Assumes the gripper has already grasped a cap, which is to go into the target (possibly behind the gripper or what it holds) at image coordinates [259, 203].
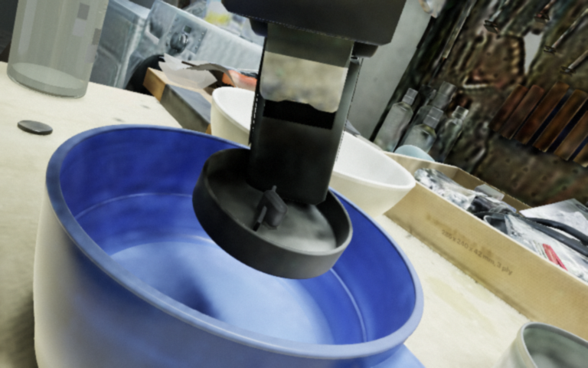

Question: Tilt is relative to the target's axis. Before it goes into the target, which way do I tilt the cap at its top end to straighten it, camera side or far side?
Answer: Far side
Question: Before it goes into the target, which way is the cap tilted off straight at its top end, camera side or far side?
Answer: Camera side
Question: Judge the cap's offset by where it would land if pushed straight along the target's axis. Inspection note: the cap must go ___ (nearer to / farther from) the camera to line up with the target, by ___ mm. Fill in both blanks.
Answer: Farther from, 20 mm
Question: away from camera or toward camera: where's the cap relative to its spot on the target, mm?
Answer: toward camera, 20 mm
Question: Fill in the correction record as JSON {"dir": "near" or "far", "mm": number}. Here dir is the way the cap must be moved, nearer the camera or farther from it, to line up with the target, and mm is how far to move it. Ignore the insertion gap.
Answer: {"dir": "far", "mm": 20}
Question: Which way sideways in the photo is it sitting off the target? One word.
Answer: right
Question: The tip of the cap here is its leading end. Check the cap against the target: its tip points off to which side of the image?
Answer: Left
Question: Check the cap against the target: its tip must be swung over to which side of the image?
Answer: Right
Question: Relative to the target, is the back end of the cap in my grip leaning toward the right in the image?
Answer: Yes
